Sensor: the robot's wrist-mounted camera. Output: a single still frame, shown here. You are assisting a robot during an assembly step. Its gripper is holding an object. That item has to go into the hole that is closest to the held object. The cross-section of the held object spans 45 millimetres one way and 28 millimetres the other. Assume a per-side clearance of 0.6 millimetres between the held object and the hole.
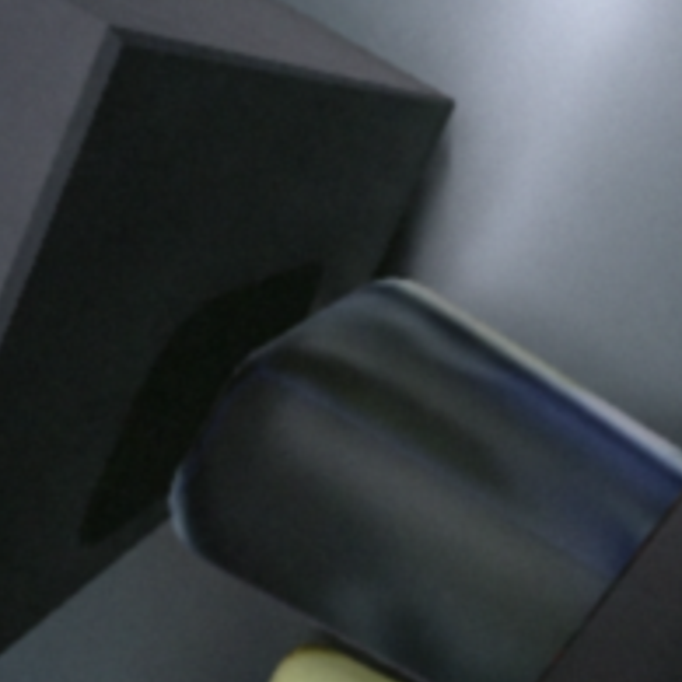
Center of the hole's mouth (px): (221, 384)
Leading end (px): (272, 374)
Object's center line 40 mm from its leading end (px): (555, 544)
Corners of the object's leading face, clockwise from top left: (228, 354), (370, 270), (303, 388), (145, 509)
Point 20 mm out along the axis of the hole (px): (382, 461)
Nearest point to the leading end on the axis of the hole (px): (251, 399)
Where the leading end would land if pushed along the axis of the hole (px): (243, 359)
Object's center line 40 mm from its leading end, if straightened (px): (569, 518)
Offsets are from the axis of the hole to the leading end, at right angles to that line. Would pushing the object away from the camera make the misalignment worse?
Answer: Yes
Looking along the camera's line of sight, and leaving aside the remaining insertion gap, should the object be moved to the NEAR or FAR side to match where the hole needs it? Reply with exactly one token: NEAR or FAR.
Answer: NEAR
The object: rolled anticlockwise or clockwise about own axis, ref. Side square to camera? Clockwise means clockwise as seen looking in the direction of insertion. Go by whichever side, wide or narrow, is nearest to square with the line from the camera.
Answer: Anticlockwise
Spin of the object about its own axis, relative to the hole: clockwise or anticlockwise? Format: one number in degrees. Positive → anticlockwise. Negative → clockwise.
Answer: 7
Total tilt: 5 deg
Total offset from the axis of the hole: 5 mm
